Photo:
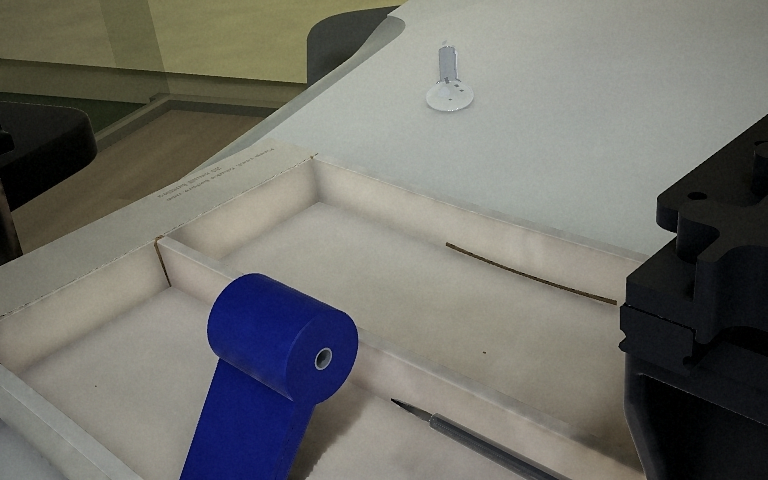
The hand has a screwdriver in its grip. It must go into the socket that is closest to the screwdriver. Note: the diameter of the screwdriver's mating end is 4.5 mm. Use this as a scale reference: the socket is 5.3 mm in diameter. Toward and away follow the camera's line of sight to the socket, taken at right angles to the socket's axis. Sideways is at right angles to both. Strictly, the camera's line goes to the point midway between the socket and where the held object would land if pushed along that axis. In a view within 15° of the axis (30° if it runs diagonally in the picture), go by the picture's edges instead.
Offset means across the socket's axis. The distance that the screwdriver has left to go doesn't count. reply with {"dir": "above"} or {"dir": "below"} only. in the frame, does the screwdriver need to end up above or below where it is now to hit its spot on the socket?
{"dir": "above"}
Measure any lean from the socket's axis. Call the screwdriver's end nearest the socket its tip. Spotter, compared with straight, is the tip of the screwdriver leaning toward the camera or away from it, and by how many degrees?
Away from the camera, 4°
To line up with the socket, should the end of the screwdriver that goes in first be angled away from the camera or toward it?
toward
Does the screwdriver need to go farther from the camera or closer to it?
Closer to the camera, by 10.0 mm.
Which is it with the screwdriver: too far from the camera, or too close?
Too far from the camera, 10.0 mm.
